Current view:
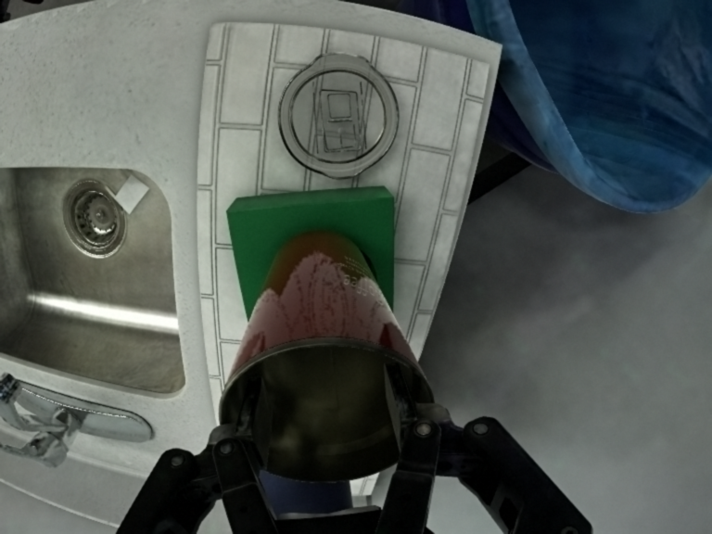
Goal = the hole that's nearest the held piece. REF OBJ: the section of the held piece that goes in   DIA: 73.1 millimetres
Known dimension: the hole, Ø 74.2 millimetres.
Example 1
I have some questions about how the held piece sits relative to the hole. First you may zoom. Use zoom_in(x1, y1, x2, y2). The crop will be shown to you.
zoom_in(130, 120, 480, 470)
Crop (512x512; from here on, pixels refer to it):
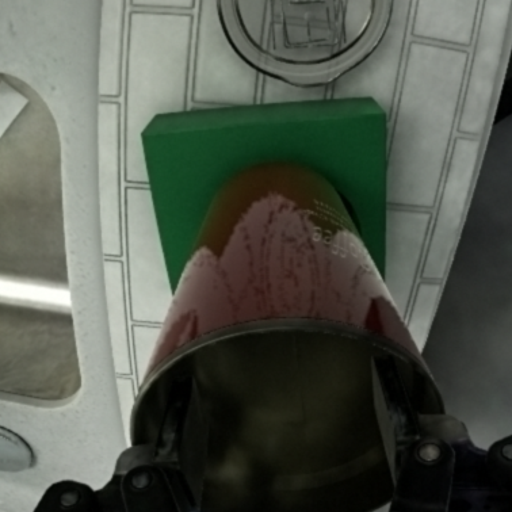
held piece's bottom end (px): (276, 225)
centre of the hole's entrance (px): (290, 242)
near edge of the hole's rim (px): (285, 175)
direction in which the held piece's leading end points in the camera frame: [-0.11, -0.41, 0.90]
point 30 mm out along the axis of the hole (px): (293, 273)
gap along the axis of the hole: 3.5 mm
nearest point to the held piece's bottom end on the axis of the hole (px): (290, 245)
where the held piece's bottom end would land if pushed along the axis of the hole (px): (276, 222)
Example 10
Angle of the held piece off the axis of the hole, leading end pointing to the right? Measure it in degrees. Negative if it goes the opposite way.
0
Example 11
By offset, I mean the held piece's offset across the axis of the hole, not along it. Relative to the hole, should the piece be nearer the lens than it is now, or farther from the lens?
Farther
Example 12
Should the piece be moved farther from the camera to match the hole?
Yes
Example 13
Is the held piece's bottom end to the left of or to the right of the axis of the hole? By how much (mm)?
6.3 mm left
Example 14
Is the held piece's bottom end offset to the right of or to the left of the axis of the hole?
left
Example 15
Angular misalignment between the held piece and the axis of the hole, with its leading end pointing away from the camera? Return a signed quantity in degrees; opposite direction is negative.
+1
